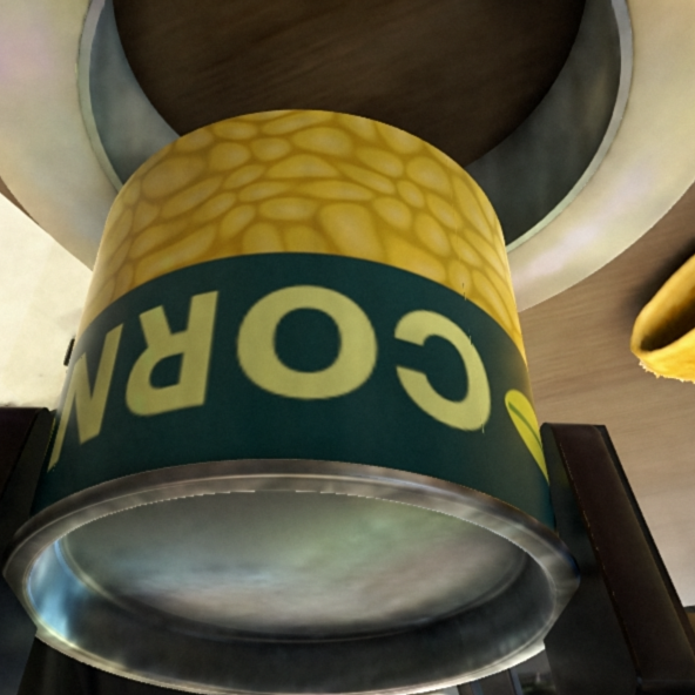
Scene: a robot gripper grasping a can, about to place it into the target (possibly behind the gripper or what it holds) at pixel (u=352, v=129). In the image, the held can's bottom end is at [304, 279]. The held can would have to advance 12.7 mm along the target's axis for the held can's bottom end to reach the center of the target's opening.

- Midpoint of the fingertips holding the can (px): [297, 438]
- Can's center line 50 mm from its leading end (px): [294, 571]
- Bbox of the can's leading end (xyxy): [104, 107, 505, 396]
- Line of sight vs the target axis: 40°
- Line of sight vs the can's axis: 45°
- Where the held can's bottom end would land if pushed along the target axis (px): [304, 222]
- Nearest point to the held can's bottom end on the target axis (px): [355, 189]
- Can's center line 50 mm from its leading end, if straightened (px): [302, 584]

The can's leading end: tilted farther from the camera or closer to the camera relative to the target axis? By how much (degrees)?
Farther, 5°

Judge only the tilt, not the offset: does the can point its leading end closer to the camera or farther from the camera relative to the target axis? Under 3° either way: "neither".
Farther

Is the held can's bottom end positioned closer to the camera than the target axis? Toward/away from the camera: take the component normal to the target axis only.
No

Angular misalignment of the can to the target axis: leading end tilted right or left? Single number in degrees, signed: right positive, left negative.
1
